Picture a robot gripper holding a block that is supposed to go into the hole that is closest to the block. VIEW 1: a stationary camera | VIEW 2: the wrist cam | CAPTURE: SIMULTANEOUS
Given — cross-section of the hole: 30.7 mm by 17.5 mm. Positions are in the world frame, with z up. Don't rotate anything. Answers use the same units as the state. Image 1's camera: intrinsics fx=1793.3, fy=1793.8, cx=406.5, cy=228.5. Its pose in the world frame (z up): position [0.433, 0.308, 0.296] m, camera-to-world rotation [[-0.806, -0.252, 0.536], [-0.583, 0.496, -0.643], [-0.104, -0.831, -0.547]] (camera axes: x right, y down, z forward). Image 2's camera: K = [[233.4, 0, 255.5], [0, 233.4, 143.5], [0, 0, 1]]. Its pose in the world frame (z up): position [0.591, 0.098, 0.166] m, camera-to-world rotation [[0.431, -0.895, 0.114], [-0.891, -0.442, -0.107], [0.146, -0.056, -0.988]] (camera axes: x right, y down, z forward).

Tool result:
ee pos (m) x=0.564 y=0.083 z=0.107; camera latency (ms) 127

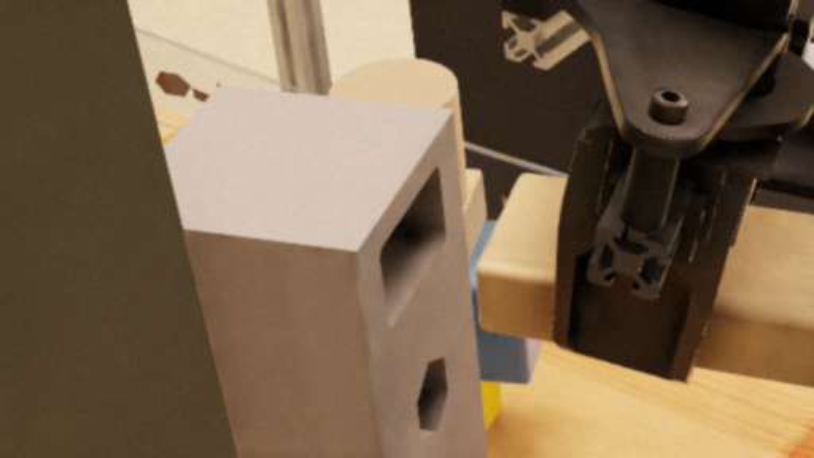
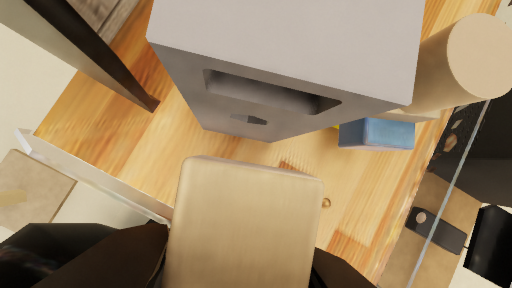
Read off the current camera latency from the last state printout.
127 ms

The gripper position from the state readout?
x=0.564 y=0.083 z=0.107
